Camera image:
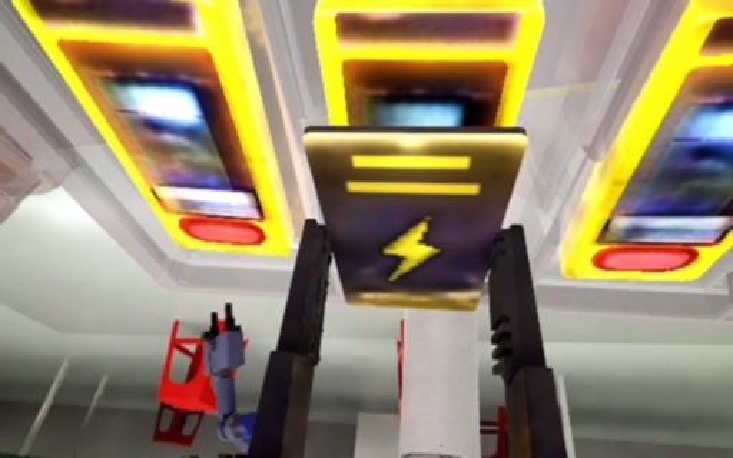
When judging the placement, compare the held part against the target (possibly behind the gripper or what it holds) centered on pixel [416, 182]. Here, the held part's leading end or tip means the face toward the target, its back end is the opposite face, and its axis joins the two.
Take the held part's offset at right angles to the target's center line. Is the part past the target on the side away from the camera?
No
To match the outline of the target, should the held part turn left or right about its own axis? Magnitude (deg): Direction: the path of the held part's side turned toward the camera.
right, 1.1°
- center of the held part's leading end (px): (410, 239)
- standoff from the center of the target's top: 34 mm
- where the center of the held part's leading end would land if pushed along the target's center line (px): (415, 154)
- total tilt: 0.6°
